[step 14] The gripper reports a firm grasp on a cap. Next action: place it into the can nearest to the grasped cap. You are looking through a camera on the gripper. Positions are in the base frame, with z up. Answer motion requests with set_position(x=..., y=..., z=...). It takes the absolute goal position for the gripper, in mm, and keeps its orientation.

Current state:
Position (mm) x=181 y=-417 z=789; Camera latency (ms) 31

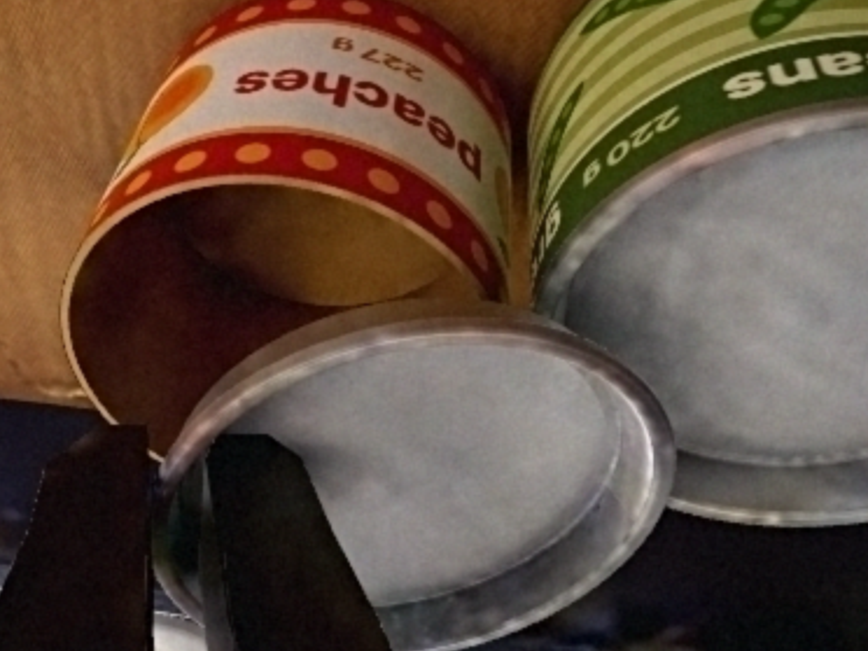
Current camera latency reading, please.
31 ms
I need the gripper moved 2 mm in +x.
set_position(x=183, y=-417, z=789)
